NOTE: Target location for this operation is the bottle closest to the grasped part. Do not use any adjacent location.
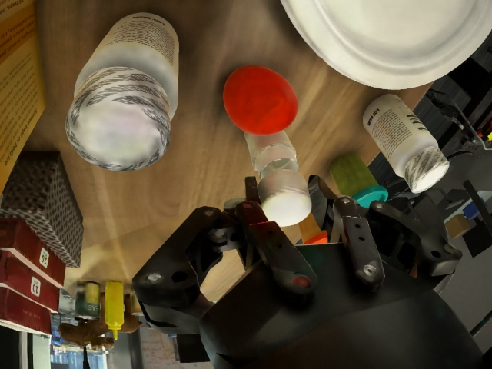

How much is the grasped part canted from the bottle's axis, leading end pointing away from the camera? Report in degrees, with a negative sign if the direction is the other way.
12.3
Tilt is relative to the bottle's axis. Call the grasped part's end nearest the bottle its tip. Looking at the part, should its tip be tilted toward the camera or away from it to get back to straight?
toward
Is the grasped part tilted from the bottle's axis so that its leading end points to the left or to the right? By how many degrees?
right, 4.6 deg
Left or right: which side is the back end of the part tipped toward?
Left
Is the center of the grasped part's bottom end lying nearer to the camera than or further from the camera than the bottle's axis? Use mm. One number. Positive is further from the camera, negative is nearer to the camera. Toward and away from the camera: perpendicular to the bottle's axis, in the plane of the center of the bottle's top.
-3
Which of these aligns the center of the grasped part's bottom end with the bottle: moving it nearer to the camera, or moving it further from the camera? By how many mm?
further, 3 mm
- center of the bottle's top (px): (279, 172)
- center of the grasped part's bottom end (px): (281, 188)
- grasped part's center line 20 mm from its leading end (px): (286, 211)
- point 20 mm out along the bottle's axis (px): (287, 195)
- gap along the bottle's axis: 15 mm
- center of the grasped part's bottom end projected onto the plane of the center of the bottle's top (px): (275, 171)
